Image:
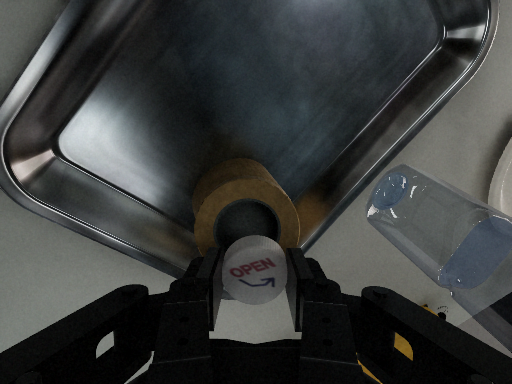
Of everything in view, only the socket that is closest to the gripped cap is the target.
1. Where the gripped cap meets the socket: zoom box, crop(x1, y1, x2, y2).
crop(180, 190, 340, 350)
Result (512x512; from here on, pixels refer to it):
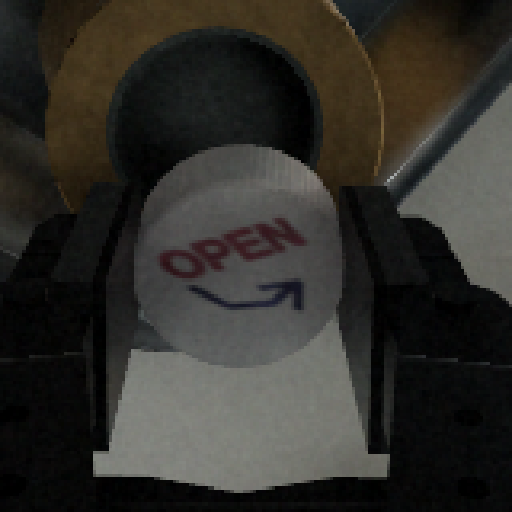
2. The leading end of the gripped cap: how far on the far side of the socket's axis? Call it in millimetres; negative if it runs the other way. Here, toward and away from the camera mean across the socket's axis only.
13.4
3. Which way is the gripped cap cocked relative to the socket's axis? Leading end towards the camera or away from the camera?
towards
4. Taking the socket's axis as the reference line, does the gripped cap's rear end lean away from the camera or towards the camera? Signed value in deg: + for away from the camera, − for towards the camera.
5
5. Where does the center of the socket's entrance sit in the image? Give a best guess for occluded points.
(215,131)
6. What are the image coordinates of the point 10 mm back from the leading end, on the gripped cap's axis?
(238,268)
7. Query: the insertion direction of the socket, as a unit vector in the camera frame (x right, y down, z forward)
[-0.01, -0.17, 0.99]
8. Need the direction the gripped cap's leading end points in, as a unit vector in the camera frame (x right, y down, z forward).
[0.01, -0.25, 0.97]
